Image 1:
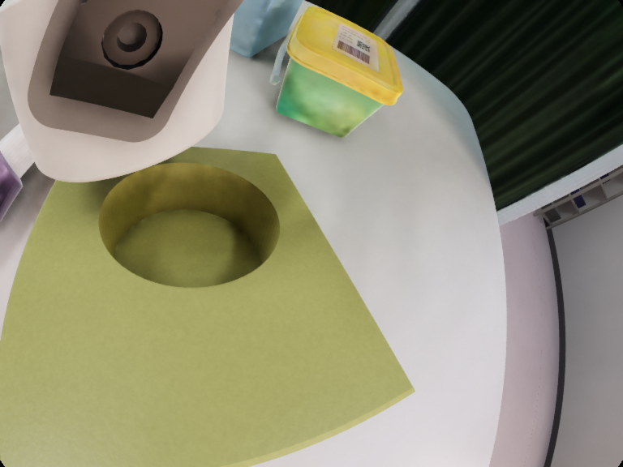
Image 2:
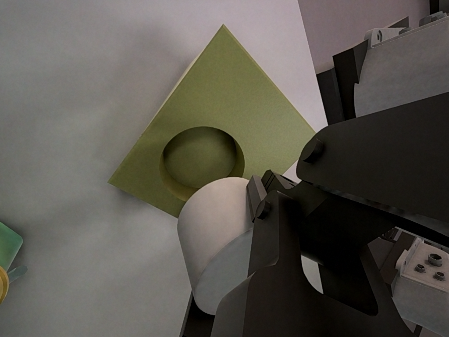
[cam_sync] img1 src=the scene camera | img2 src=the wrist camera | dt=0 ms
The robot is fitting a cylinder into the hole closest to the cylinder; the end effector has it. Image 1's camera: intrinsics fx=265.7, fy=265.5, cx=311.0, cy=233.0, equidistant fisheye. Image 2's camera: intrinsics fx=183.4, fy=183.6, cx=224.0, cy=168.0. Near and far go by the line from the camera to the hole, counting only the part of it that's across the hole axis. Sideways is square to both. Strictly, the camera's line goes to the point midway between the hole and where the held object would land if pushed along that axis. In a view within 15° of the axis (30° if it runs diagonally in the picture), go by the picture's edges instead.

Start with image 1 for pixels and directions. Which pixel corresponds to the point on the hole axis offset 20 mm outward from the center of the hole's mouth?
(198, 146)

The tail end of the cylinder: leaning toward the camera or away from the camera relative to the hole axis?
toward

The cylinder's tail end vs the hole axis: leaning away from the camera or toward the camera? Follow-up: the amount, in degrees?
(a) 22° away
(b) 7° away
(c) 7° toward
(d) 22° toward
c

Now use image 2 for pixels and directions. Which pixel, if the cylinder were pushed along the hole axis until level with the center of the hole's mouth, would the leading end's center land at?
(217, 195)

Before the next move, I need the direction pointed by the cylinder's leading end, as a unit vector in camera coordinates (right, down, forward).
[-0.39, -0.42, 0.82]

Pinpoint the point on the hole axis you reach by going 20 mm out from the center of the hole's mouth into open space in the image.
(206, 184)

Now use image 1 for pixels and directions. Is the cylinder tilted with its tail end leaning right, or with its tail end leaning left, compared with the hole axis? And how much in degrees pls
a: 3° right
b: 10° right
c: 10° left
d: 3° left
c

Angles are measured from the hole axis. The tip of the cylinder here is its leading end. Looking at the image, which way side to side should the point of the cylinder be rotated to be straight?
Left

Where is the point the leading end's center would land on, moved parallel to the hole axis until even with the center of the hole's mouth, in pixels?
(126, 188)

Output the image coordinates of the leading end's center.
(126, 117)

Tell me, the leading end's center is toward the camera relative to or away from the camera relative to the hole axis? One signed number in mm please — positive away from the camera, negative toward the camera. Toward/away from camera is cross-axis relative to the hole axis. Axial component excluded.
11.3

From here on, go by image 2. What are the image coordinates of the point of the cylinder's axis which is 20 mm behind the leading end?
(238, 242)

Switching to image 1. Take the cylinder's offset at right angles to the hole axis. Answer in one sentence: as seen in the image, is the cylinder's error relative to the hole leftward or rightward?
Its error is leftward.

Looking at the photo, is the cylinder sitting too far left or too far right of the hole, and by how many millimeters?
Too far left, 20.0 mm

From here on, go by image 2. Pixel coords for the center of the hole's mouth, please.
(203, 168)

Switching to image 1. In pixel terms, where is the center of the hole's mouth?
(190, 209)

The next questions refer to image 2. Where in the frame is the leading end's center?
(223, 216)
